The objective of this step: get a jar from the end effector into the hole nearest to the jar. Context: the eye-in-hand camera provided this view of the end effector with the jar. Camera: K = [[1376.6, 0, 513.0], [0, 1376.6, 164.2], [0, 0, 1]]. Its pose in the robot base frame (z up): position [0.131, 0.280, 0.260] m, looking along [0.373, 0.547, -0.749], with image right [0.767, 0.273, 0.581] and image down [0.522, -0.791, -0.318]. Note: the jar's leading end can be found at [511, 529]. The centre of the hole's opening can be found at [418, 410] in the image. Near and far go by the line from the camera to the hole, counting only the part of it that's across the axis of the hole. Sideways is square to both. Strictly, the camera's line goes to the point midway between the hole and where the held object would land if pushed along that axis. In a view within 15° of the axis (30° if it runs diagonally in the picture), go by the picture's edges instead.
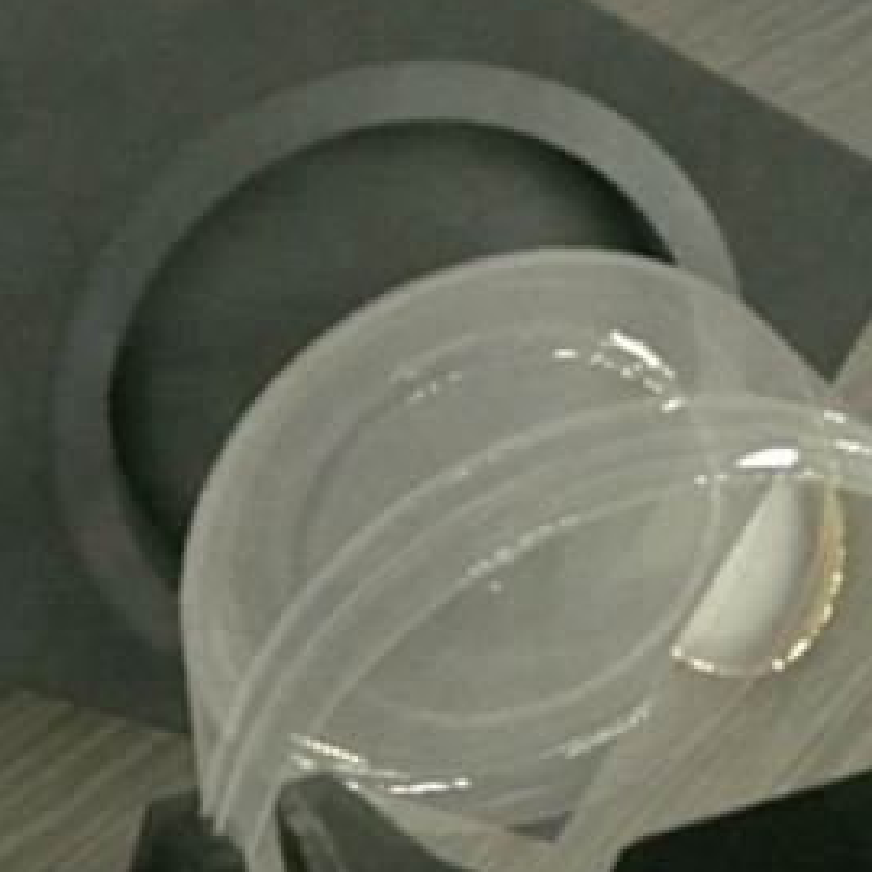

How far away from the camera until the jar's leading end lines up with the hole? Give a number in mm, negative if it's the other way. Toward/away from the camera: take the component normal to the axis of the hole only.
-9.2
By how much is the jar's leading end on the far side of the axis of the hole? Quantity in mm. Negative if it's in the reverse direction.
9.2
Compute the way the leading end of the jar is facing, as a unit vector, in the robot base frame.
[-0.07, 0.68, -0.73]
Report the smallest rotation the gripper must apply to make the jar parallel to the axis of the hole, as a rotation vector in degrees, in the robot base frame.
[-3, -3, -3]
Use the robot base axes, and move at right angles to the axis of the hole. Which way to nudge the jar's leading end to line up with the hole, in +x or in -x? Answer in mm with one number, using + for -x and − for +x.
10.0
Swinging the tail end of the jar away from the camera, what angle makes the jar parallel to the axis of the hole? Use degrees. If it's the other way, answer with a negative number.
-5
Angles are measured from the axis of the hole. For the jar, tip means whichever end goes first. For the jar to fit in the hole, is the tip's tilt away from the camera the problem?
No
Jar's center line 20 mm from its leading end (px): [562, 632]
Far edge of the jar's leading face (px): [606, 729]
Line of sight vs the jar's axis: 39°
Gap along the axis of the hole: 21.8 mm
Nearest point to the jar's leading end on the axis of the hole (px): [454, 488]
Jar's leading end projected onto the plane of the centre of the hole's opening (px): [470, 449]
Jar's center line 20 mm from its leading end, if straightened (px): [557, 621]
